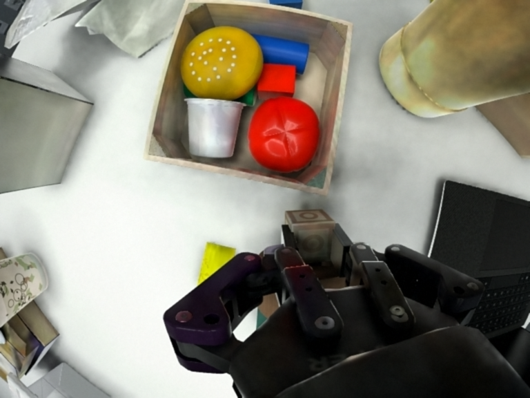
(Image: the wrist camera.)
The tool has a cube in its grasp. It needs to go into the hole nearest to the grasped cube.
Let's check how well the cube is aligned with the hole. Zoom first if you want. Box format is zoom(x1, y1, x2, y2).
zoom(260, 200, 360, 300)
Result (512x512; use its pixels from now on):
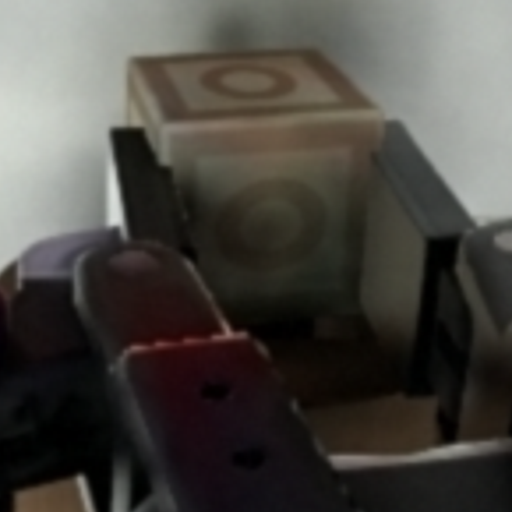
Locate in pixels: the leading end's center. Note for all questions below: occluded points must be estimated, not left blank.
(240, 276)
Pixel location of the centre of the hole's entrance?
(235, 296)
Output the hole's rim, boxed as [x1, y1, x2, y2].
[126, 258, 359, 338]
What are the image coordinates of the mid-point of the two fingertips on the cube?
(252, 190)
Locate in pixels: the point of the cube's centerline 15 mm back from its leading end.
(245, 178)
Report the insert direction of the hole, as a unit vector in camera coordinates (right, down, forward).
[-0.03, 0.99, 0.14]
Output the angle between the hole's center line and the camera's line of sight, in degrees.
68.7
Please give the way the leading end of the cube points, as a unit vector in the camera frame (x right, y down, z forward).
[0.02, 0.97, 0.25]
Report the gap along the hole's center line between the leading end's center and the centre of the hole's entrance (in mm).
3.2
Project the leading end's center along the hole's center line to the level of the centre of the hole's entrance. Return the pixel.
(239, 297)
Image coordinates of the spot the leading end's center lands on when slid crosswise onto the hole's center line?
(236, 275)
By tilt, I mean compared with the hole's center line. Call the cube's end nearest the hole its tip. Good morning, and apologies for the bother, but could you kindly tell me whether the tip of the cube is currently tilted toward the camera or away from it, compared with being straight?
Away
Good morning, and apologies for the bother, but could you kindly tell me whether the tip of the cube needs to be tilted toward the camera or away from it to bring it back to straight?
Toward
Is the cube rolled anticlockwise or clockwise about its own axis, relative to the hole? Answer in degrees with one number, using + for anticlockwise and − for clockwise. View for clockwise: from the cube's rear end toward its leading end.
7.0
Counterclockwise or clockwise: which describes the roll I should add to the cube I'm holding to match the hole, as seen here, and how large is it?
Clockwise, 7.0°.
